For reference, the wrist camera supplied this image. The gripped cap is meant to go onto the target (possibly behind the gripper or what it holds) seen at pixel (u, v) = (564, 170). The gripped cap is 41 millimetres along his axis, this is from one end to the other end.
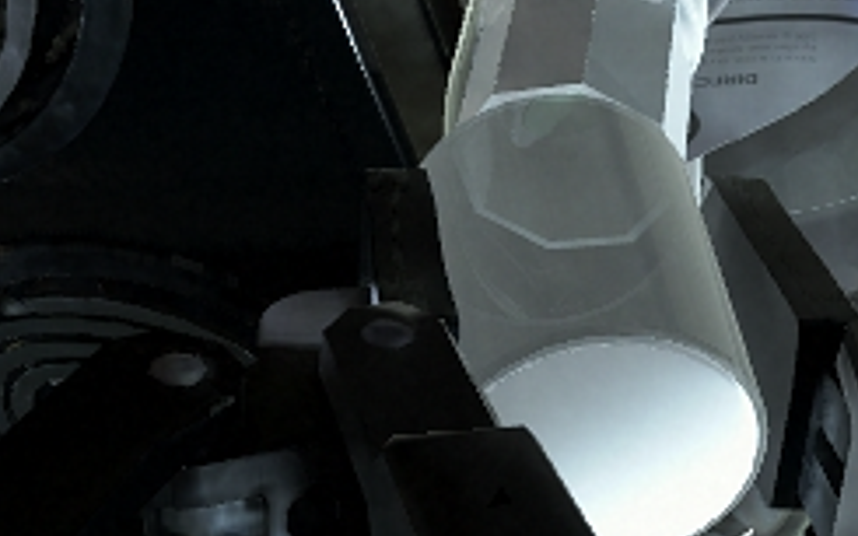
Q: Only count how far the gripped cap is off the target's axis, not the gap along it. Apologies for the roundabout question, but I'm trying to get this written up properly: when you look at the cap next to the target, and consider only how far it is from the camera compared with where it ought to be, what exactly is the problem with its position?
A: It's too close to the camera
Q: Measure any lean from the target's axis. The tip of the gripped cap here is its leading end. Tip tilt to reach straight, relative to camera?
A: 10° toward the camera.
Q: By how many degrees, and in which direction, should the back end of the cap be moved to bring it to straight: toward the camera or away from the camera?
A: 10°, away from the camera
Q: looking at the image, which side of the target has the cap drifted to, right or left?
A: left
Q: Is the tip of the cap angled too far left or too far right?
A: Too far left
